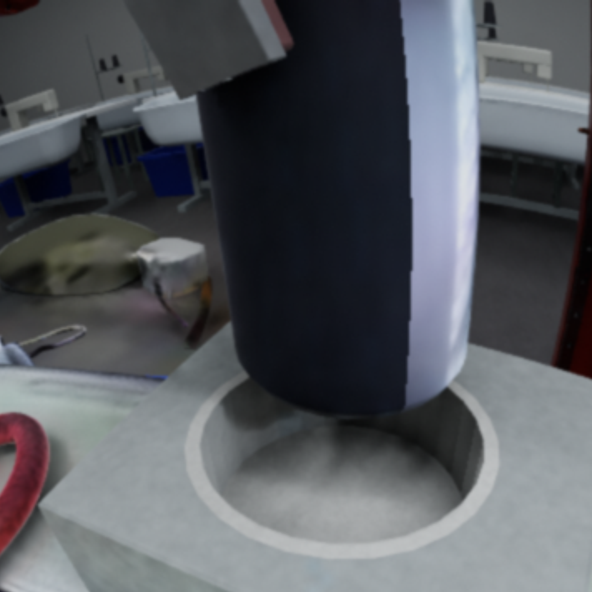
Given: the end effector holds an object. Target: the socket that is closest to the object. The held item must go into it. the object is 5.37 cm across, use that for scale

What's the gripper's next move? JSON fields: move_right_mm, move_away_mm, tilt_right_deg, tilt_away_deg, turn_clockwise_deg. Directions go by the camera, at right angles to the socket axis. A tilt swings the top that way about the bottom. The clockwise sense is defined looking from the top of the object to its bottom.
{"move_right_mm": -2.1, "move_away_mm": -24.6, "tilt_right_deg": 0, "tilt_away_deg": 5, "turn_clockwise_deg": 0}
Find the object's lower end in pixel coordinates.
(350,347)
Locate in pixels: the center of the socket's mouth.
(342,430)
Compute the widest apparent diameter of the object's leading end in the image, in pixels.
216
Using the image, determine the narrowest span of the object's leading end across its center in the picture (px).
127
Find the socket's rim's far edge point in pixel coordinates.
(342,354)
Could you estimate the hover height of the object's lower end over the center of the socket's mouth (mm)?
5.3
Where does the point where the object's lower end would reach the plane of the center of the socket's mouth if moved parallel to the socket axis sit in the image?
(351,366)
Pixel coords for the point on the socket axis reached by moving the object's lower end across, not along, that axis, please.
(342,409)
